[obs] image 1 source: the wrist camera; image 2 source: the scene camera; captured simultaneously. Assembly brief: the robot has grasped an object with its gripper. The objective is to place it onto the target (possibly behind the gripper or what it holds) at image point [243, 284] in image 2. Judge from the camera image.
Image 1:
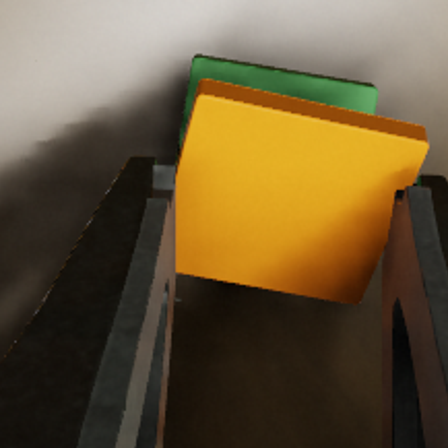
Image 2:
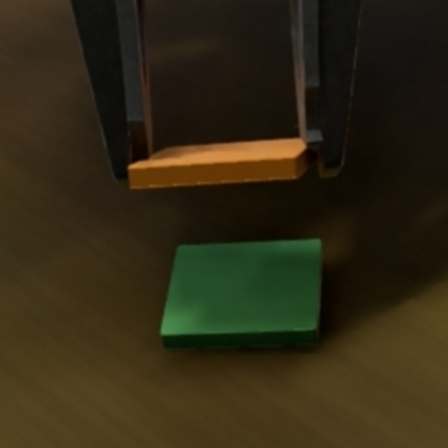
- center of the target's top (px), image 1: (270, 164)
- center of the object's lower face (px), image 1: (284, 189)
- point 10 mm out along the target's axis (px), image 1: (275, 184)
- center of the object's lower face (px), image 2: (228, 173)
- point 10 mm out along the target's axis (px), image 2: (236, 233)
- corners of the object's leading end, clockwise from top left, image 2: (128, 189), (168, 167), (320, 157), (297, 179)
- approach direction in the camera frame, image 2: [0.13, 0.78, 0.62]
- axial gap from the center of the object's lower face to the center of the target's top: 0.023 m
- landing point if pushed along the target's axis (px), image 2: (244, 295)
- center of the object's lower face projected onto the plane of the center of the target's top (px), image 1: (271, 141)
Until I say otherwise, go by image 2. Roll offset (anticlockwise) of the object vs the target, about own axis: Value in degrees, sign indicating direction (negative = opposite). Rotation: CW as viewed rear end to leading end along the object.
-4
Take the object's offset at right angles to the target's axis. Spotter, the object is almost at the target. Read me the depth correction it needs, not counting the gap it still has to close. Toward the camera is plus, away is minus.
-3 mm
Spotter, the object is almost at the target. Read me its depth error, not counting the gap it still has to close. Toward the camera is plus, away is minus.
+3 mm
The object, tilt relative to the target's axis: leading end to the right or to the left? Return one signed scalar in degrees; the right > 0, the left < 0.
-3
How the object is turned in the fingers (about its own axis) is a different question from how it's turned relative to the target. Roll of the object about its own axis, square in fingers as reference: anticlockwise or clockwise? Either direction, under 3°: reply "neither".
clockwise
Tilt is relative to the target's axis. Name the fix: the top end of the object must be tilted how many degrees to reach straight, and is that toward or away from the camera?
24 degrees toward the camera
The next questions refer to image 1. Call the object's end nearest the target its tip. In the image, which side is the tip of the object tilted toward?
Right
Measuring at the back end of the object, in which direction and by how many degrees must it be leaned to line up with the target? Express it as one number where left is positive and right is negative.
-3°
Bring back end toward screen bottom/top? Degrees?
Toward screen top, 24°
